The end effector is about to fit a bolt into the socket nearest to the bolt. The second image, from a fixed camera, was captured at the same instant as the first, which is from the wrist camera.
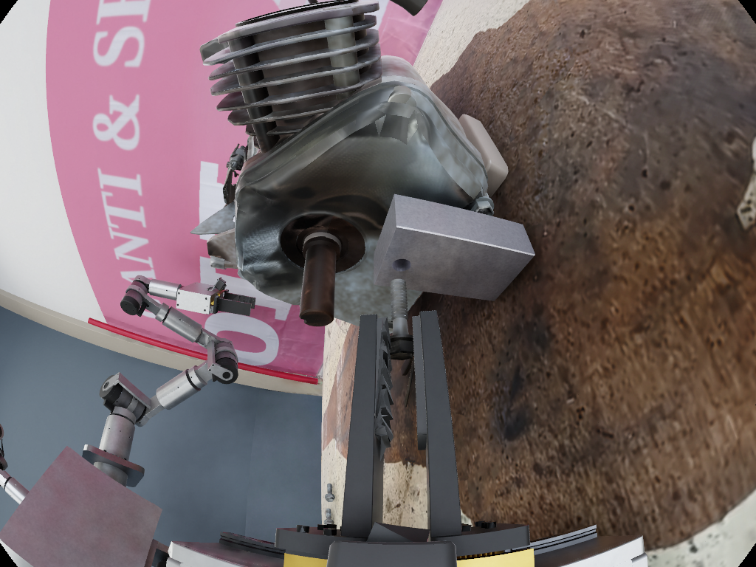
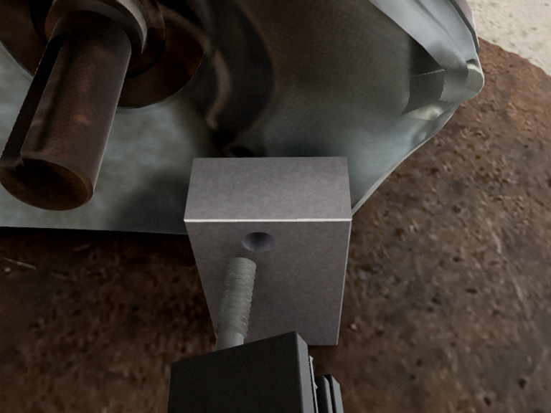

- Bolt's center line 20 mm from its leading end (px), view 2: (230, 336)
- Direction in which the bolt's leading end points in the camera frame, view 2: [0.09, -0.79, 0.61]
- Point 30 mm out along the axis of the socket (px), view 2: (254, 345)
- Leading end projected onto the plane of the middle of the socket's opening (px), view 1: (397, 270)

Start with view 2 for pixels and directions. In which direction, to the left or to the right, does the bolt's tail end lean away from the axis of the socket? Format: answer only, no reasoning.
Left

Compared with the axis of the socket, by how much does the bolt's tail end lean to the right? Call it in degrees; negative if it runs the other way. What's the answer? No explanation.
-4
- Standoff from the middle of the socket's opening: 7.9 mm
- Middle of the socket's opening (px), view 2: (259, 242)
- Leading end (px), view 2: (241, 265)
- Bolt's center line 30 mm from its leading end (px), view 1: (400, 341)
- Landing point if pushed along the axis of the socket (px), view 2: (243, 240)
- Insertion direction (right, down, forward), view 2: [0.02, -0.78, 0.63]
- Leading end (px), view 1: (398, 283)
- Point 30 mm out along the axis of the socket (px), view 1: (404, 318)
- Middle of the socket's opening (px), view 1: (401, 265)
